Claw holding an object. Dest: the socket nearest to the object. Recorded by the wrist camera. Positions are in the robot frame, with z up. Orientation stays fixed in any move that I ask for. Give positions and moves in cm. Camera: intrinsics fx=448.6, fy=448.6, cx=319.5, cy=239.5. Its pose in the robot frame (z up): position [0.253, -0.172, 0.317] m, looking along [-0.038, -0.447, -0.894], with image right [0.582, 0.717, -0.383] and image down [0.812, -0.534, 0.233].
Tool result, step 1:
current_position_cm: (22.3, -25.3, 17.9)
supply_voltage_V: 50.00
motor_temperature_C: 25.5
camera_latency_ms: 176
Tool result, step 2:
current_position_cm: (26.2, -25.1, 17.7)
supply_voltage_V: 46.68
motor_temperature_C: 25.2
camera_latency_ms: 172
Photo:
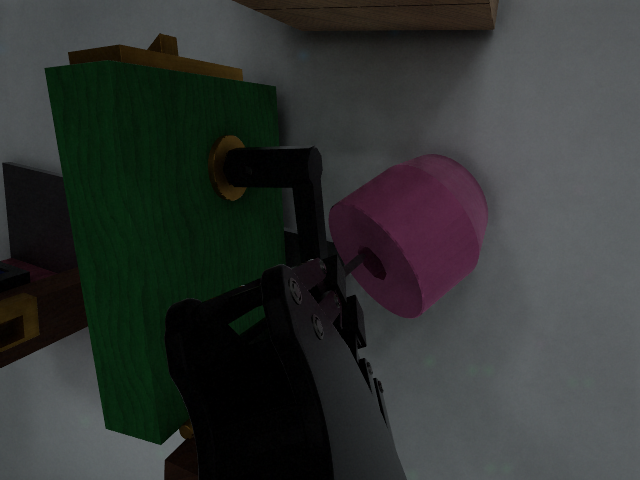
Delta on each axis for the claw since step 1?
(3.9, 0.2, -0.2)
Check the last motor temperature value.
25.2 C
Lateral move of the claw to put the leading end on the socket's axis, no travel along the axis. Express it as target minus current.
(0.5, -0.5, -0.5)
